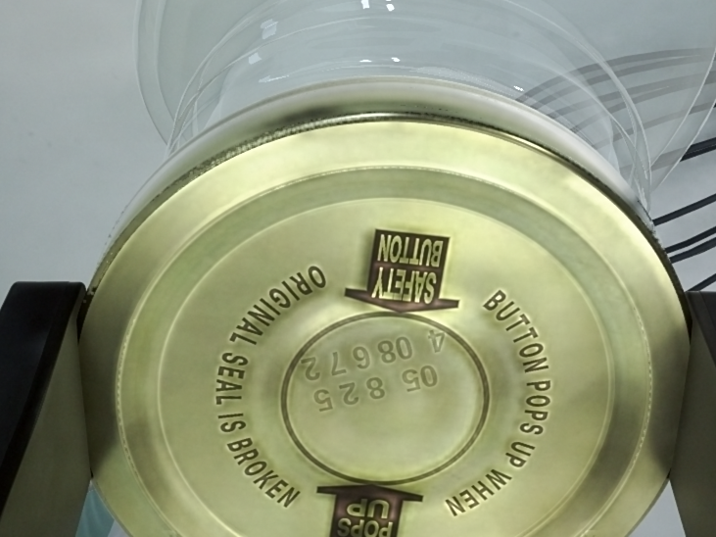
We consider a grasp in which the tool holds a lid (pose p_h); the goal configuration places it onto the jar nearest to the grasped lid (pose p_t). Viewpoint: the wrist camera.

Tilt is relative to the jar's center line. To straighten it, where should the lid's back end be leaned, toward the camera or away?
It should be leaned away from the camera.

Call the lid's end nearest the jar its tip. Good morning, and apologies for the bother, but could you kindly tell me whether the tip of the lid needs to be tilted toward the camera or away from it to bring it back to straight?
Toward

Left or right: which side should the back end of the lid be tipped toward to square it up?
Left
